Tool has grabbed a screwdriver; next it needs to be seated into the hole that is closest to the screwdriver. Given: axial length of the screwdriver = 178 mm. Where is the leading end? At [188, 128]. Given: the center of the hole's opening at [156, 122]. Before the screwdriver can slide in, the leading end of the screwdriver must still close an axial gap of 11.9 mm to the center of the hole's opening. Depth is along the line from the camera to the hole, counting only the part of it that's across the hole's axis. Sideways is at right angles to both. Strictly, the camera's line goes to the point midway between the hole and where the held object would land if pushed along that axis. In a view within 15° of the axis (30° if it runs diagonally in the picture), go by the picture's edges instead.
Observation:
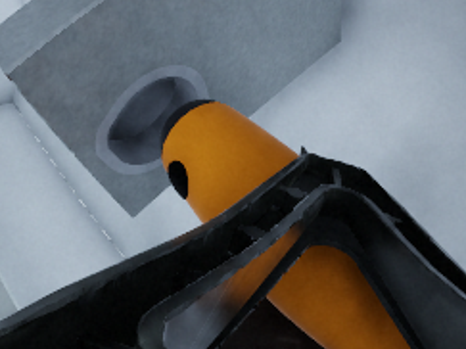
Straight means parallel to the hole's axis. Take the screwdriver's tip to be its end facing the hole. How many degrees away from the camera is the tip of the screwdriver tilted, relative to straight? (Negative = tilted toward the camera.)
7.4°
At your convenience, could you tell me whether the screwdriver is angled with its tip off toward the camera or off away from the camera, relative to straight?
Away
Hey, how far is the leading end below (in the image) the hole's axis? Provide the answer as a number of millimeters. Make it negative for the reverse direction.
-4.6
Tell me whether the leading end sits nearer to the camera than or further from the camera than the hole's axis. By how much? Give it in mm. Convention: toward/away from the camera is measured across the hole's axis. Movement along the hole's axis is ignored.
nearer, 3.7 mm
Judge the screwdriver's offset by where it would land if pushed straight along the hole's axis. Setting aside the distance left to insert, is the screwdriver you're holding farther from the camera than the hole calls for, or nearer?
Nearer
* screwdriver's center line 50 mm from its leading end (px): [326, 265]
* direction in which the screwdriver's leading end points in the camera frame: [-0.64, -0.57, 0.51]
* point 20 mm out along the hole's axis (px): [201, 166]
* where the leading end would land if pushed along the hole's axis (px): [162, 104]
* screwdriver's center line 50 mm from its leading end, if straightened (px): [338, 263]
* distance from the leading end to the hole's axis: 5.8 mm
